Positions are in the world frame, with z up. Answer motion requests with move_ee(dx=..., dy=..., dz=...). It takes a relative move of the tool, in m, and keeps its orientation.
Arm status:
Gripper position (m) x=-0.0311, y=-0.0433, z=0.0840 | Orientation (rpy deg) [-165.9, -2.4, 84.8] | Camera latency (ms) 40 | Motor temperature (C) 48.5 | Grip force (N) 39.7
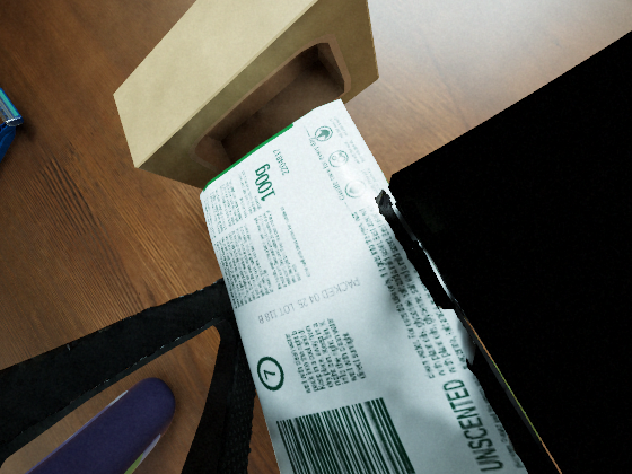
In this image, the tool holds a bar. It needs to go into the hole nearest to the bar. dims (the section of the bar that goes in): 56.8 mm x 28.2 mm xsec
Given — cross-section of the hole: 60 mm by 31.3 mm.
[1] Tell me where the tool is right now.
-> x=-0.0311, y=-0.0433, z=0.0840
